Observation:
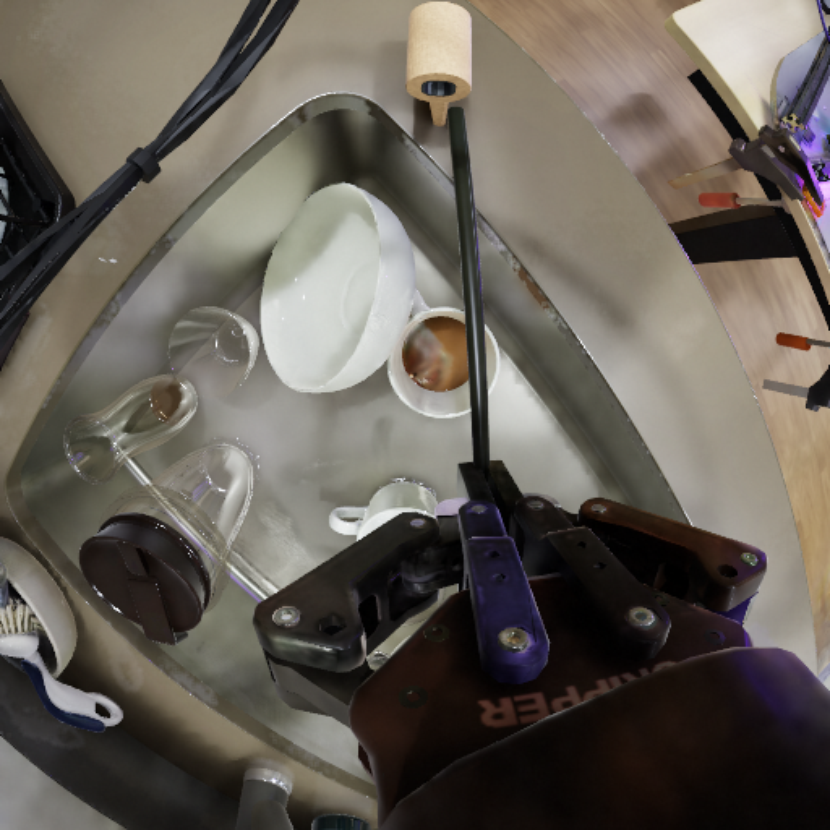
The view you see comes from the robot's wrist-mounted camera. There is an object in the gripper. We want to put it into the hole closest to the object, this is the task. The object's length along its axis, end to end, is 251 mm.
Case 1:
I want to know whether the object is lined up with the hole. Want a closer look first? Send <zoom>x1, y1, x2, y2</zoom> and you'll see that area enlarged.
<zoom>390, 40, 560, 210</zoom>
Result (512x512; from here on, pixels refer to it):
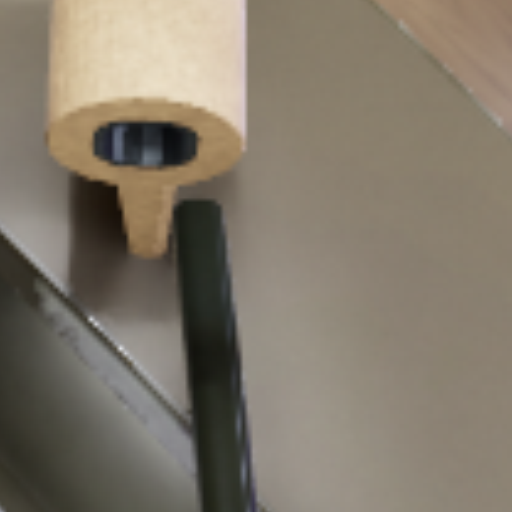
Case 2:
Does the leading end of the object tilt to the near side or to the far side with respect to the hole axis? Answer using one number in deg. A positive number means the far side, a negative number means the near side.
13
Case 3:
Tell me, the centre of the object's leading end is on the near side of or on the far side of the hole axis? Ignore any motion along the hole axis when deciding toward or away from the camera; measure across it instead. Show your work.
Leading end at [195, 209], hole at [145, 144]
Gap along the axis ≈ 7.0 mm
Pushed straight in, it lands at [196, 172]
Its miss has a component of 25.9 px to the far side
Scale that way ≈ 3.04 px/mm
Offset = 25.9 / 3.04 = 8.5 mm
Answer: far side
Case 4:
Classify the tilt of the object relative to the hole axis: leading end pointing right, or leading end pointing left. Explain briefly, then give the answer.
Leading end at [195, 209]
50 mm back along its center line: [225, 482]
If it were straight, that would be at [190, 510]
The difference has a component of 32.1 px right
At about 7.24 px/mm, that's 32.1 / 7.24 = 4.4 mm
Its back end leans asin(4.4 / 50) = 5° that way, so its leading end points left
Answer: left
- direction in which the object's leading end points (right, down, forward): [-0.04, -1.00, 0.00]
